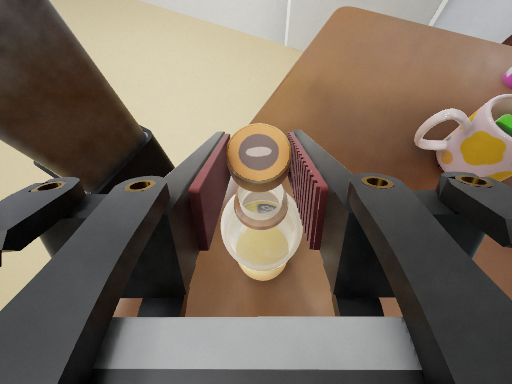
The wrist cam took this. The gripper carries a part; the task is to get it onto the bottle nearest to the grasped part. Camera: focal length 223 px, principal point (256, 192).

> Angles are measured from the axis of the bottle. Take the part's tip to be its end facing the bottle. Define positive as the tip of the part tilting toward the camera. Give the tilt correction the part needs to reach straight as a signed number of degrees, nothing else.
9.5
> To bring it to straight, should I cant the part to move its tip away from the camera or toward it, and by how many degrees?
Tip toward the camera, 9.5°
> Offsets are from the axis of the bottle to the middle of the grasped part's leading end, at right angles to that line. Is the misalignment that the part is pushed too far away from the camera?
Yes
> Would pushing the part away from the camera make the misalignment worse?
Yes
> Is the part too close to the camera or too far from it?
Too far
